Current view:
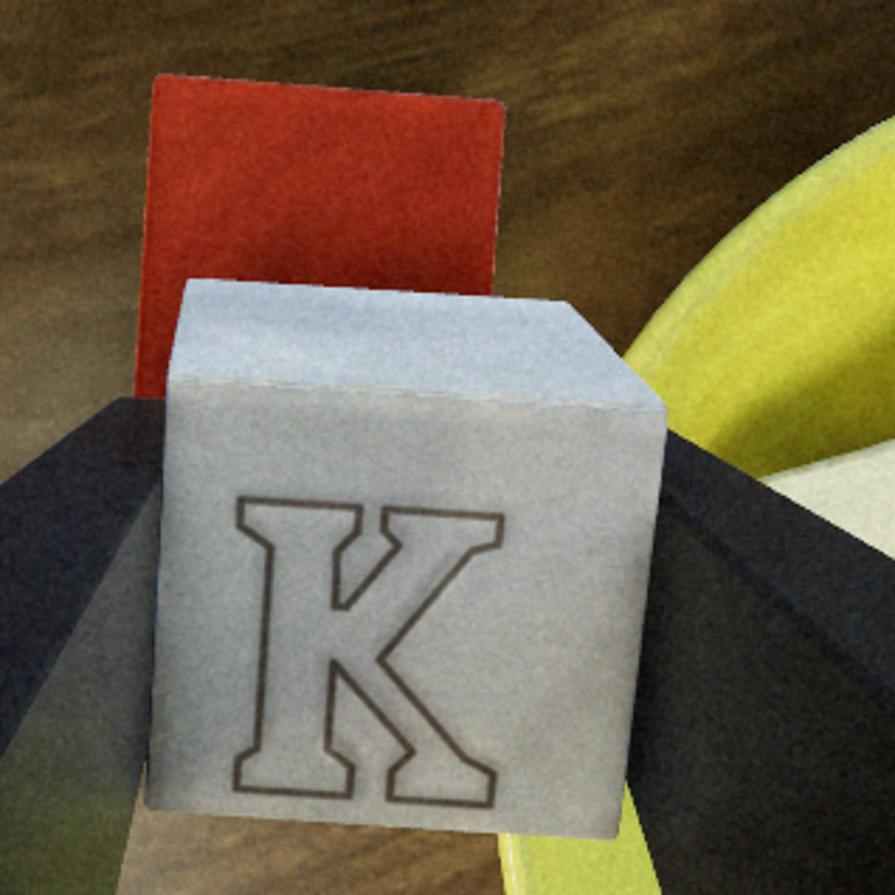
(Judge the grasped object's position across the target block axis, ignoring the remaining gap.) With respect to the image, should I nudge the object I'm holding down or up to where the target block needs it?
up
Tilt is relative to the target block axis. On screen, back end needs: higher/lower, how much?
Higher, 7.5°
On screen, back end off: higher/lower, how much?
Lower, 7.5°
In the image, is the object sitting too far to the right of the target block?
Yes
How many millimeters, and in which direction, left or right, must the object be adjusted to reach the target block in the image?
3.6 mm, left
